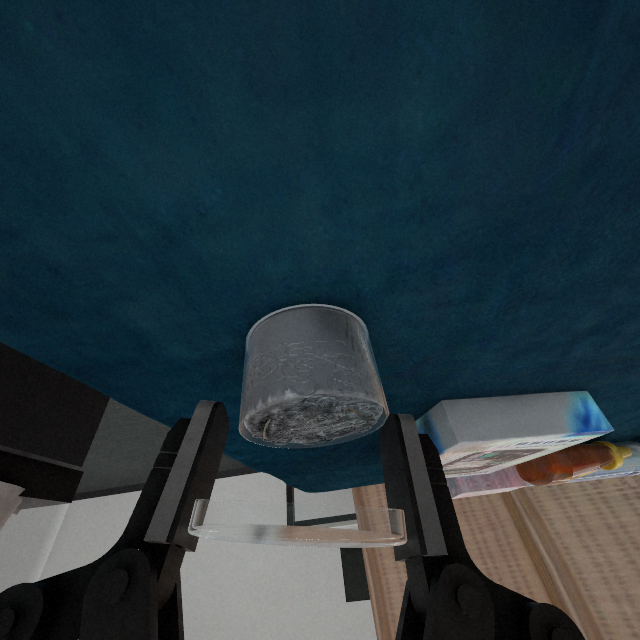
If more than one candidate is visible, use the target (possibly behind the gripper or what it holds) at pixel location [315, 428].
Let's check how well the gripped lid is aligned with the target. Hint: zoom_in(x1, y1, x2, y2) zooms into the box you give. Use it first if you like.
zoom_in(90, 250, 480, 640)
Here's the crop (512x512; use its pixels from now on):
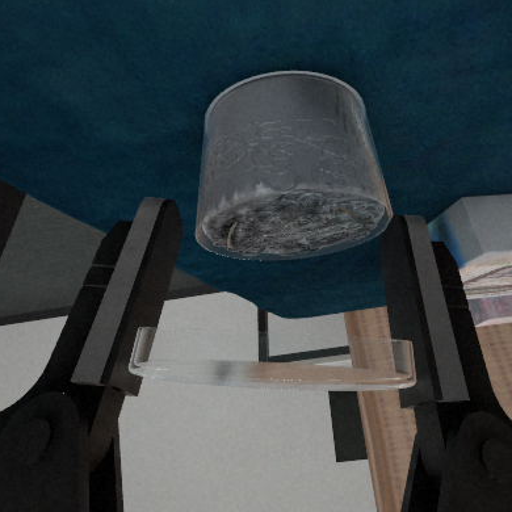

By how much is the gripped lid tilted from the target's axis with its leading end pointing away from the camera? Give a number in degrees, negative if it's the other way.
-4

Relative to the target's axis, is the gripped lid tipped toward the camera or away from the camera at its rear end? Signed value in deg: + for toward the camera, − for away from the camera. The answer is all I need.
-4

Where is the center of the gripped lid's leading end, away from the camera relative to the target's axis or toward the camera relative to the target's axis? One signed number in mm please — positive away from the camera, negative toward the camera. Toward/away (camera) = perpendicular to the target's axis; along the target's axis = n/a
-10.5

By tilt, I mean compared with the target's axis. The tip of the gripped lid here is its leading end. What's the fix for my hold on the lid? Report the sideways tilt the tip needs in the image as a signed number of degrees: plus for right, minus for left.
-8°

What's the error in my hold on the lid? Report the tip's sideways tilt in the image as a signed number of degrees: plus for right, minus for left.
8°
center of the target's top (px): (296, 234)
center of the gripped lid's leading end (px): (276, 335)
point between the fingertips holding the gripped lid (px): (283, 228)
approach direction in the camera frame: [-0.10, -0.77, 0.63]
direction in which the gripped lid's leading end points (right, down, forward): [0.04, -0.82, 0.57]
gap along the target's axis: 25.3 mm
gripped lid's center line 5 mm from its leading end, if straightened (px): (277, 362)
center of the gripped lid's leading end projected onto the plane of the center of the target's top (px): (271, 223)
